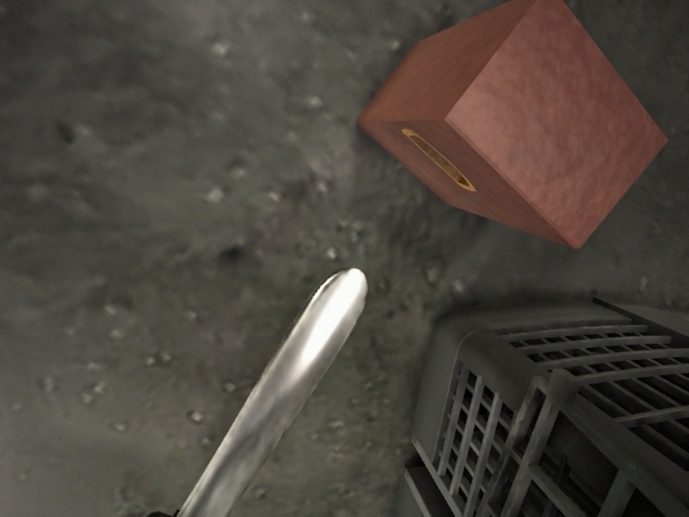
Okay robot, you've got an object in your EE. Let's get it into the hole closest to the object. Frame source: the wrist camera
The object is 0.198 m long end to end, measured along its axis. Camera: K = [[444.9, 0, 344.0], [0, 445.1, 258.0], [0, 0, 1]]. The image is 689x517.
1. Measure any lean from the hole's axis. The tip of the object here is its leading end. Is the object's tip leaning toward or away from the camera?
It's leaning away from the camera.
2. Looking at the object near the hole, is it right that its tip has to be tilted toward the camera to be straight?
Yes
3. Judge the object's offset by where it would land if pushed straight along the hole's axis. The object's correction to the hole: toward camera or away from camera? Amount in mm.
Away from camera, 2 mm.
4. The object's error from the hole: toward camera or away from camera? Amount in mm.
Toward camera, 2 mm.
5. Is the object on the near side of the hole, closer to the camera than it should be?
Yes
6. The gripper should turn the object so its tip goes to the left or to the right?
So the tip goes to the right.
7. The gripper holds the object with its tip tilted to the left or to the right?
The tip is tilted to the left.
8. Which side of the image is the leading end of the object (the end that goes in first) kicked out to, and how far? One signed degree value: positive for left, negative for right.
5°
